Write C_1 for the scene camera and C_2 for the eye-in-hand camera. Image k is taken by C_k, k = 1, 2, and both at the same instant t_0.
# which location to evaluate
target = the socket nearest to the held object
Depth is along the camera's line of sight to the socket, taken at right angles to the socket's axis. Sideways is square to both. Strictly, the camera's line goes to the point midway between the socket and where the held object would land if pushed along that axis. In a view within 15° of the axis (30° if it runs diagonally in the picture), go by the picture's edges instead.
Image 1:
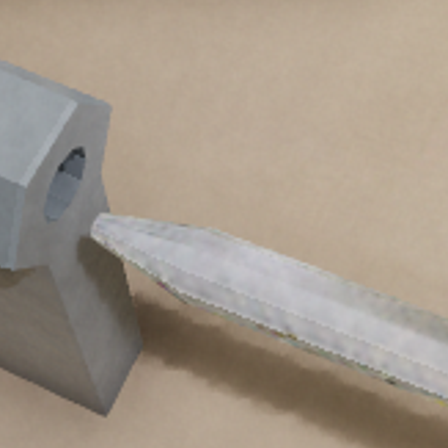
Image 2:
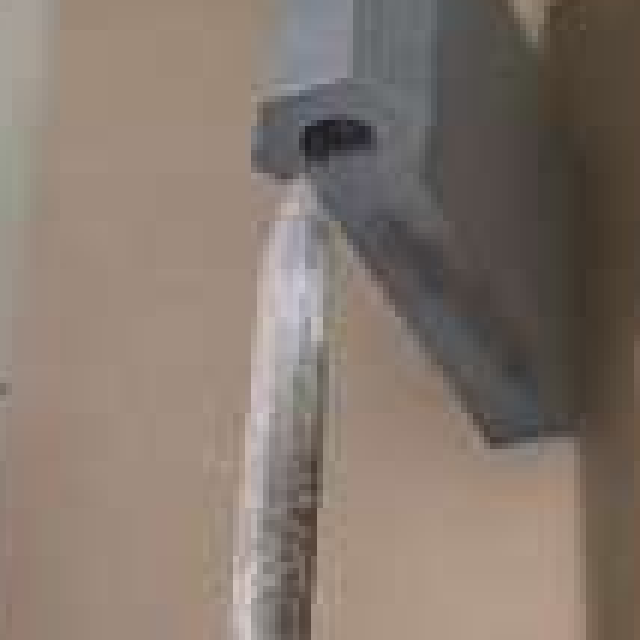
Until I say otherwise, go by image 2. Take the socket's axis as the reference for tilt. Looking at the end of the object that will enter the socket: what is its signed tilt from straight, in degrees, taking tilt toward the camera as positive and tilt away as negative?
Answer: -3°
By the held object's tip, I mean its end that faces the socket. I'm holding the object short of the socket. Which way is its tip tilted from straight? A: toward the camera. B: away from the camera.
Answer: B
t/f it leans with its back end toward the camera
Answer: true
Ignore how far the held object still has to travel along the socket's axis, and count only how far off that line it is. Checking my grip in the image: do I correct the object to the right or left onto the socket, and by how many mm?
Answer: Right, 2 mm
